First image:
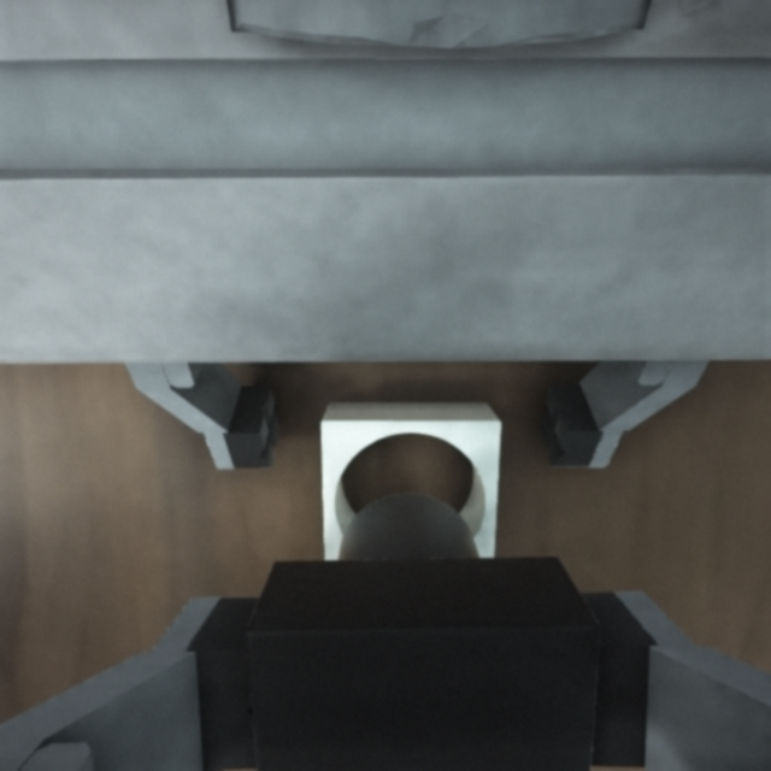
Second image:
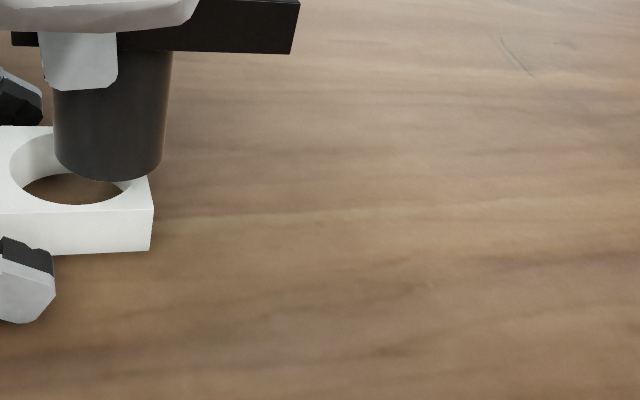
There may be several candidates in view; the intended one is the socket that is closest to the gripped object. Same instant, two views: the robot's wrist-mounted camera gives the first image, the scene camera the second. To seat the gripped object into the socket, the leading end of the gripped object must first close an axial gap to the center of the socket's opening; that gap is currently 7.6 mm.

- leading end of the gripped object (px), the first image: (407, 556)
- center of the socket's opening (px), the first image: (410, 504)
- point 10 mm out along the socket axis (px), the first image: (411, 521)
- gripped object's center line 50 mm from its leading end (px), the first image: (417, 710)
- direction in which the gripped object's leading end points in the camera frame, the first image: [0.01, -0.20, 0.98]
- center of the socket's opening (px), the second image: (74, 165)
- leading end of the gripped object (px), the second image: (109, 149)
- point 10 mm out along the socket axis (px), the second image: (75, 142)
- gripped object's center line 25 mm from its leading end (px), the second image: (112, 86)
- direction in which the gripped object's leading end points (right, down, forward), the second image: [-0.22, 0.76, 0.61]
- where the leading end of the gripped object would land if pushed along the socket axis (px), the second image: (108, 167)
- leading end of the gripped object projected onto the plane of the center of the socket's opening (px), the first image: (406, 541)

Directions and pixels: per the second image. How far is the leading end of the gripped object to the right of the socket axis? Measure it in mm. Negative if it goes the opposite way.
11

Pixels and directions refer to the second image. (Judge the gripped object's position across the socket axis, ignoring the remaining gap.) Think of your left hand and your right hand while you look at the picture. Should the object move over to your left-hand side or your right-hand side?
It should move over to the left-hand side.

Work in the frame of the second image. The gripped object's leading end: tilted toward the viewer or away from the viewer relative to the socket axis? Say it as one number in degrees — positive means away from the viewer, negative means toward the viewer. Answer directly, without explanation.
1

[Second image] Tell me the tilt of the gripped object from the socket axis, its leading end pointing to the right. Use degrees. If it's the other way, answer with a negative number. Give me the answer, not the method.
1
